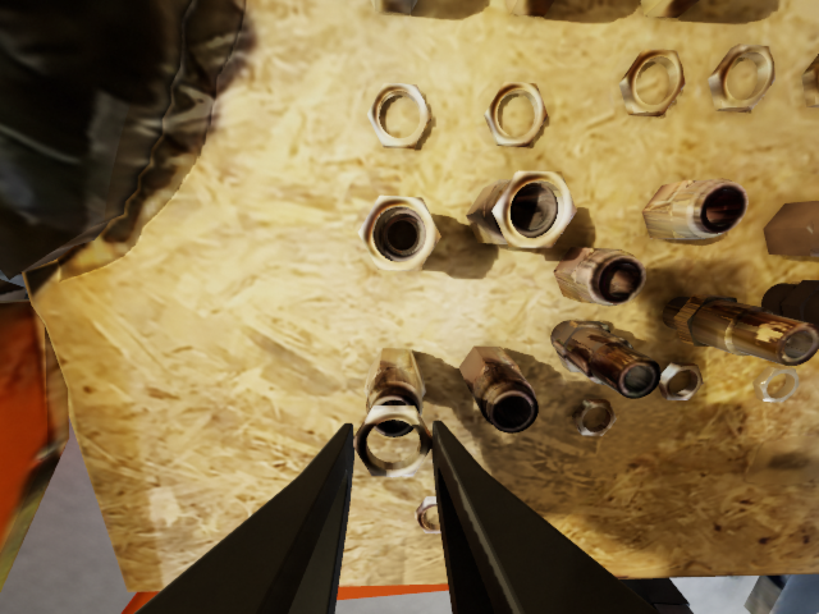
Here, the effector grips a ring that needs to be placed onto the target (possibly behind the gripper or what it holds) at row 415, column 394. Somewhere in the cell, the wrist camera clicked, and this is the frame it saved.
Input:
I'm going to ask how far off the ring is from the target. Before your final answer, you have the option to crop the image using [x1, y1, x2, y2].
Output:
[330, 360, 470, 500]
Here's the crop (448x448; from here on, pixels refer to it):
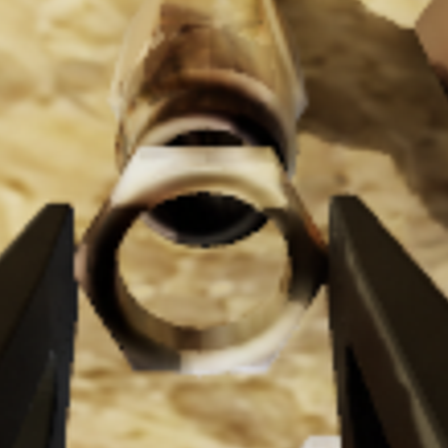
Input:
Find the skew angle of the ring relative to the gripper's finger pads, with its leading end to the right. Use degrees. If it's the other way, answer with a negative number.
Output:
0
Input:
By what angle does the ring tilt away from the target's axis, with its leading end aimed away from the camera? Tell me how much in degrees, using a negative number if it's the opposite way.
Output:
5
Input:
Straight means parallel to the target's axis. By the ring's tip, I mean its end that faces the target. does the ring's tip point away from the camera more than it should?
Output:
yes
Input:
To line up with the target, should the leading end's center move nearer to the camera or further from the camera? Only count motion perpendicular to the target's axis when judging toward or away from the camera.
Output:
Further
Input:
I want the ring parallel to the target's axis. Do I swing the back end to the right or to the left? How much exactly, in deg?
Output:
1° left
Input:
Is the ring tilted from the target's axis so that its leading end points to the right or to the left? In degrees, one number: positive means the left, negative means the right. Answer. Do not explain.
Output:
1
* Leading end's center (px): [203, 251]
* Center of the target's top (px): [206, 178]
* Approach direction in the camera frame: [-0.04, -0.23, 0.97]
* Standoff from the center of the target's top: 16.4 mm
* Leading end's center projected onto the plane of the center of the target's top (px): [205, 167]
